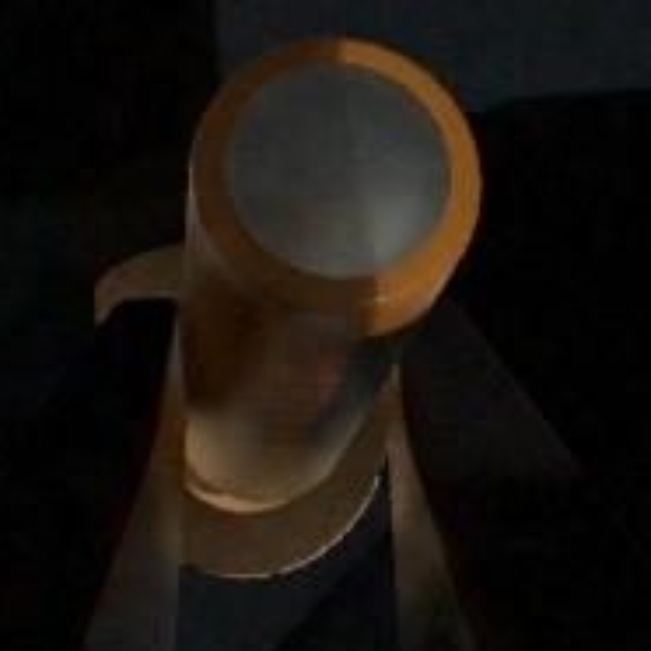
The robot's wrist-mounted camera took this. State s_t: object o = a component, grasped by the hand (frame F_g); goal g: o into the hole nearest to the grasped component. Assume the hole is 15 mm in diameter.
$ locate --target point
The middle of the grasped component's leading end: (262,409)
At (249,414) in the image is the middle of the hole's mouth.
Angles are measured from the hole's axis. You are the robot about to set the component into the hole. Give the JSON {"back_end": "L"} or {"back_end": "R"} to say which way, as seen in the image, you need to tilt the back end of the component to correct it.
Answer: {"back_end": "R"}
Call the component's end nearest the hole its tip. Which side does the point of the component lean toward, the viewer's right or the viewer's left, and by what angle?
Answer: The viewer's right, 2°
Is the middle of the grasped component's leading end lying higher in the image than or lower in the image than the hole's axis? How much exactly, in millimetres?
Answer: higher, 0.2 mm
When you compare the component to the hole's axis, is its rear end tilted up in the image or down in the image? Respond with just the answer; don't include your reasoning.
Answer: up
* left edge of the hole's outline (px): (160,413)
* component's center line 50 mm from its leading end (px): (338,166)
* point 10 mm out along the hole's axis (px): (260,412)
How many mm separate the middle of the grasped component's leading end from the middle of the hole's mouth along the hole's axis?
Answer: Hard to tell when looking along the axis: about 6 to 19 mm. A look from the side would help.
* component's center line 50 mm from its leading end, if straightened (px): (372,392)
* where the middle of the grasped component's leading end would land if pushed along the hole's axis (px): (251,411)
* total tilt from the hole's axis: 12 degrees
